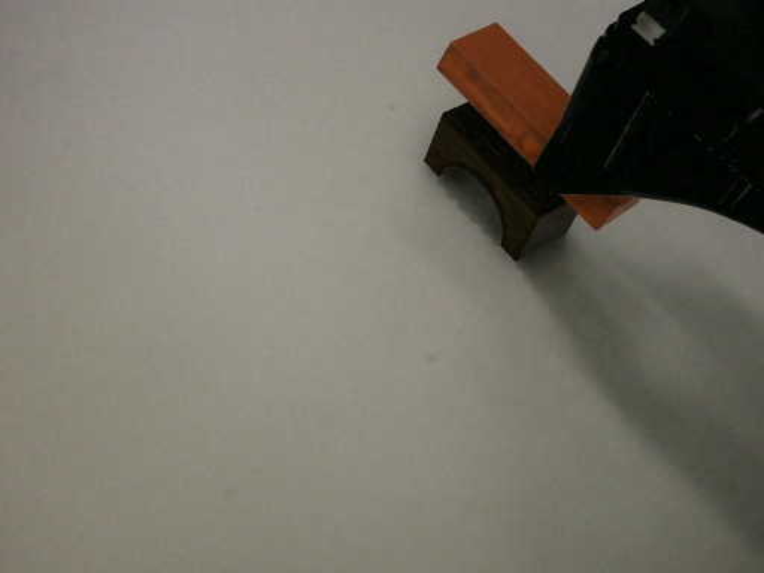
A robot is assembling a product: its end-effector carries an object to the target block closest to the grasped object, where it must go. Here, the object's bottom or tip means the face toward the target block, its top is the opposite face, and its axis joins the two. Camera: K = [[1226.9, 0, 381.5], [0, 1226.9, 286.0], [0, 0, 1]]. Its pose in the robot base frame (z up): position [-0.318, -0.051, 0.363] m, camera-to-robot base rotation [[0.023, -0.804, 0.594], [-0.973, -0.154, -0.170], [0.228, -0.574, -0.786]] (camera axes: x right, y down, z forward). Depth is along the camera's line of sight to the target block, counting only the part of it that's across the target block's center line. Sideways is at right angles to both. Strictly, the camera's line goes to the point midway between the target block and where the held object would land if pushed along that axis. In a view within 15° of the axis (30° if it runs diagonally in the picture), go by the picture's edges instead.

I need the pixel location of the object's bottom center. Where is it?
(535, 136)
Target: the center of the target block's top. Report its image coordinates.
(516, 150)
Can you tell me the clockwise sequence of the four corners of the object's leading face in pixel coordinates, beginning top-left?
(434, 68), (480, 47), (636, 204), (595, 232)
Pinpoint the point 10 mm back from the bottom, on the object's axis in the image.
(547, 118)
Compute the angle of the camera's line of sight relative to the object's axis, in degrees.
53°
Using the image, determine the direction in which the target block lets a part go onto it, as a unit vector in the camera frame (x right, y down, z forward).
[-0.23, 0.57, 0.79]
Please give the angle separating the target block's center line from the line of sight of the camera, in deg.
46°
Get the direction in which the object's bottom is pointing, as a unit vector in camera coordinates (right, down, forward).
[-0.37, 0.57, 0.73]
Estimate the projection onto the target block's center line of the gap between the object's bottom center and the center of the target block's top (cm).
1.2 cm
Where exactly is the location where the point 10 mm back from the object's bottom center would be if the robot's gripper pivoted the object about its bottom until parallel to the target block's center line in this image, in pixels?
(544, 118)
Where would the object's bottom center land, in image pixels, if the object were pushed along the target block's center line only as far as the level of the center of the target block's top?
(525, 157)
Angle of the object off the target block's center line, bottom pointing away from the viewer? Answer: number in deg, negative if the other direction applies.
-5
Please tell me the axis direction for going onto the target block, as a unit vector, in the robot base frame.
[0.00, 0.00, -1.00]
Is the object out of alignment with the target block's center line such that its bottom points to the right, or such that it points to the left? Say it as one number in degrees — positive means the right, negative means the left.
-8
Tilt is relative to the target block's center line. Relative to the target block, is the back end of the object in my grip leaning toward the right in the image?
Yes
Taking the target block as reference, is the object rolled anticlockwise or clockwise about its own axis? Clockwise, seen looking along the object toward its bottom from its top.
Anticlockwise
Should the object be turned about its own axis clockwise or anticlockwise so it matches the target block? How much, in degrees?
Clockwise, 6°
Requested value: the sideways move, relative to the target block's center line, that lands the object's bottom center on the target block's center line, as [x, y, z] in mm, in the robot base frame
[2.6, 3.4, 0.0]
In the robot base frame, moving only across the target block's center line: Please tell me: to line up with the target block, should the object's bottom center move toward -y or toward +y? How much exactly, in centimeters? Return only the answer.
+y, 0.3 cm
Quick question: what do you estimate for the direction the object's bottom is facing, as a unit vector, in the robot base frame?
[-0.03, 0.15, -0.99]
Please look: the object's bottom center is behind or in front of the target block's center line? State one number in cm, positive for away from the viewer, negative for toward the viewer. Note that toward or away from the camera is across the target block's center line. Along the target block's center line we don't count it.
-0.1
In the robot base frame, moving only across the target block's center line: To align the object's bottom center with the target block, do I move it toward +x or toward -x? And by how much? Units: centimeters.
+x, 0.3 cm
